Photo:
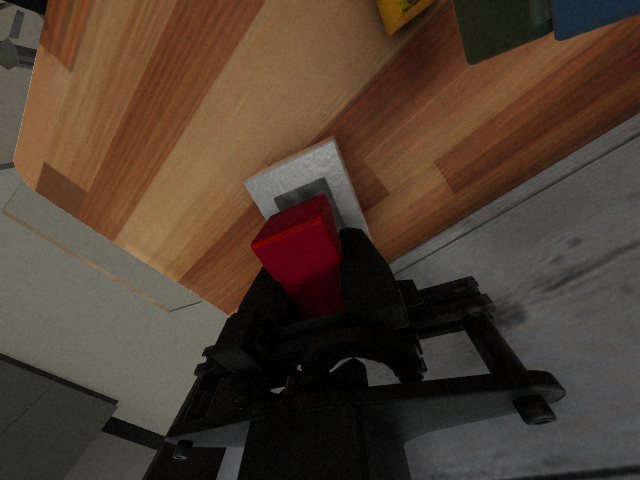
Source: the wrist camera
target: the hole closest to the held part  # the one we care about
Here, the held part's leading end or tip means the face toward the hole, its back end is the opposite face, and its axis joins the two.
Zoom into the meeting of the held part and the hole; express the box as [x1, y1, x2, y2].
[240, 80, 460, 300]
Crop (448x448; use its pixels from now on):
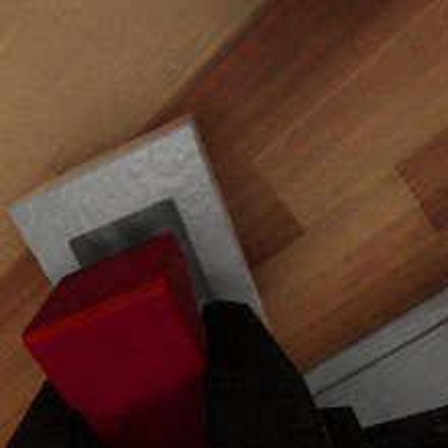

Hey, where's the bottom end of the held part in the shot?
[167, 348]

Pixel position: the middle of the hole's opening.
[163, 314]

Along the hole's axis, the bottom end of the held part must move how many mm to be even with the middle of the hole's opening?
14.1 mm

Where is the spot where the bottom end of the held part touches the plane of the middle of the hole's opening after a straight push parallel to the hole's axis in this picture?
[169, 322]

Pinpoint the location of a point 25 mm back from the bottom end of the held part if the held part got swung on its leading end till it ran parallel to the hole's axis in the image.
[159, 412]

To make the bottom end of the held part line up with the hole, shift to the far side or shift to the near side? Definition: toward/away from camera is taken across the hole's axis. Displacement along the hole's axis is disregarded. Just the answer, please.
near side

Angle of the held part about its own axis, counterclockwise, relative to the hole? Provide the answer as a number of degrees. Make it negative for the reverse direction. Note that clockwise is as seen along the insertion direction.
+1.3

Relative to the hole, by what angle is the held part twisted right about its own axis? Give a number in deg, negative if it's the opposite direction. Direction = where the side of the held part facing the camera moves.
-1.3

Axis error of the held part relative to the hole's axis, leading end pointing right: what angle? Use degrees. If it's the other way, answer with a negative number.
-0.6
